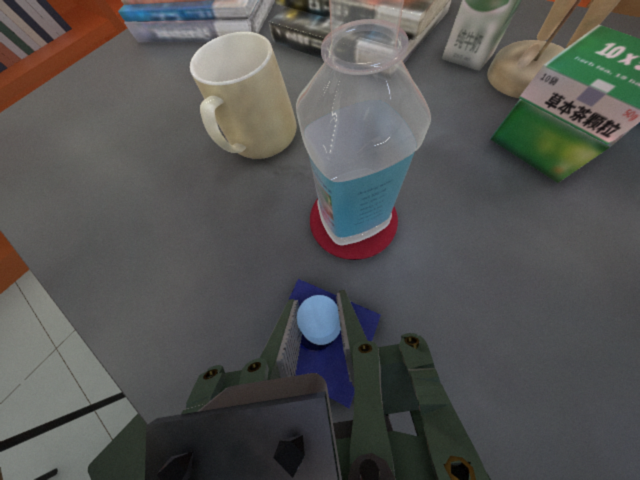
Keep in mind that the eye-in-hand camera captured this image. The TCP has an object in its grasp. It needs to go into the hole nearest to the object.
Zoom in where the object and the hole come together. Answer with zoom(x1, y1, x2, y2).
zoom(270, 240, 400, 370)
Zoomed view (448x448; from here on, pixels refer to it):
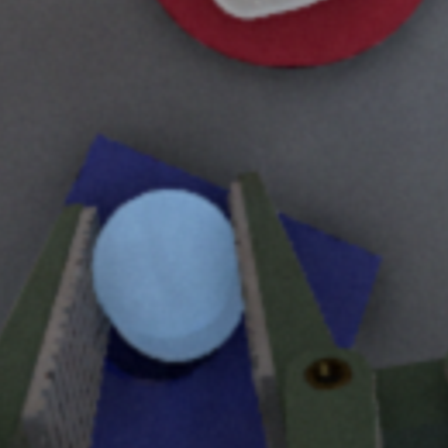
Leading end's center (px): [177, 285]
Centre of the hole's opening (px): [152, 296]
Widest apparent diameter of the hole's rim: 172 px
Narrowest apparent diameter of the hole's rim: 158 px
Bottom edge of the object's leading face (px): [174, 361]
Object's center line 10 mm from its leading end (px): [170, 272]
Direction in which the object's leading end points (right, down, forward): [0.15, 0.58, 0.80]
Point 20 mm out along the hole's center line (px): [139, 296]
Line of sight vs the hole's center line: 8°
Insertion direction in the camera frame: [0.11, 0.37, 0.92]
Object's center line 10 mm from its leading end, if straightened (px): [172, 284]
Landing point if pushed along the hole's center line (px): [180, 285]

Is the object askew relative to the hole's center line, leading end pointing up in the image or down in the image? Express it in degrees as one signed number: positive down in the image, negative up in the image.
14

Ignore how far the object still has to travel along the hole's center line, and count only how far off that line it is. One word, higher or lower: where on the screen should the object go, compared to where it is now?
lower

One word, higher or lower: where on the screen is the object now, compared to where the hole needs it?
higher

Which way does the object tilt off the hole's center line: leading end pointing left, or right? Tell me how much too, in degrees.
2° right

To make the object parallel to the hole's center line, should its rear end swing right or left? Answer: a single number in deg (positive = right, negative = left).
2
